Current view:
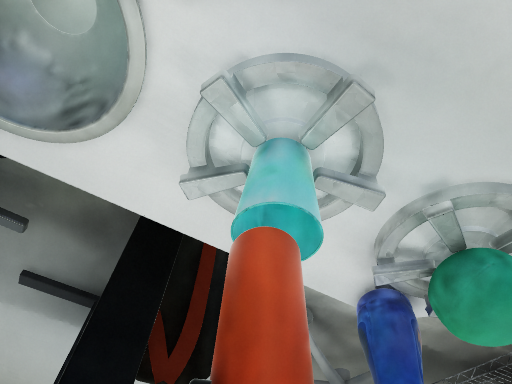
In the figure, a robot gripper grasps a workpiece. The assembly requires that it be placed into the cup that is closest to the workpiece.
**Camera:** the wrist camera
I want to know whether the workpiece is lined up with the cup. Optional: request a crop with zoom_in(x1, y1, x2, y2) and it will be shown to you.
zoom_in(120, 114, 390, 384)
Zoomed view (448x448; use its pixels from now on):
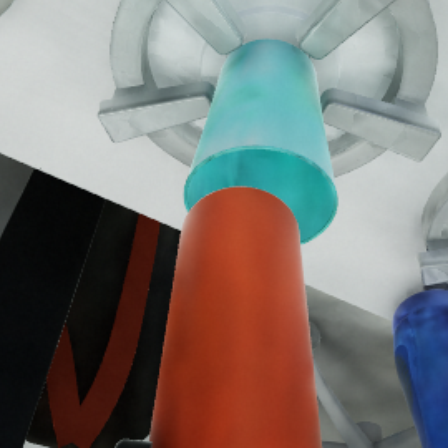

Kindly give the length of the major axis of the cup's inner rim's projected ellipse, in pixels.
146 px

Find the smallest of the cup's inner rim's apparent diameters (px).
99 px

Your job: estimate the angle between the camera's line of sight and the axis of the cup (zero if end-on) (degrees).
47.9°

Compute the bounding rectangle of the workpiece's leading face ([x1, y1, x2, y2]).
[181, 184, 298, 278]

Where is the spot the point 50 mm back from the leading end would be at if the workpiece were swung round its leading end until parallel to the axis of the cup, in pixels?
(223,403)

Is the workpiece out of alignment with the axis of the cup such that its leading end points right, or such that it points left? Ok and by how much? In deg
Left, 4.5°

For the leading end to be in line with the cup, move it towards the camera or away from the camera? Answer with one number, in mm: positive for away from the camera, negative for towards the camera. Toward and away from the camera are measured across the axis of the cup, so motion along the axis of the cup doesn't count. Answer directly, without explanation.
-0.6

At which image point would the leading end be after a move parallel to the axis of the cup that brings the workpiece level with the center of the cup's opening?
(242,203)

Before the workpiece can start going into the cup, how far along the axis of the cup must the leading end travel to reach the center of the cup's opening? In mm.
12.1 mm

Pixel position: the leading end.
(240,233)

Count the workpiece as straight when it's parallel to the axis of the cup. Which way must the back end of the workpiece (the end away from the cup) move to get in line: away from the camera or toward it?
Away from the camera

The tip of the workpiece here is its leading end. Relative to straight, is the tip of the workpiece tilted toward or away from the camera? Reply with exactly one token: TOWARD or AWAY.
AWAY

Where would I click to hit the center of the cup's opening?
(259,203)

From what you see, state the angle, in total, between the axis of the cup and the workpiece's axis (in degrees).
14.3°
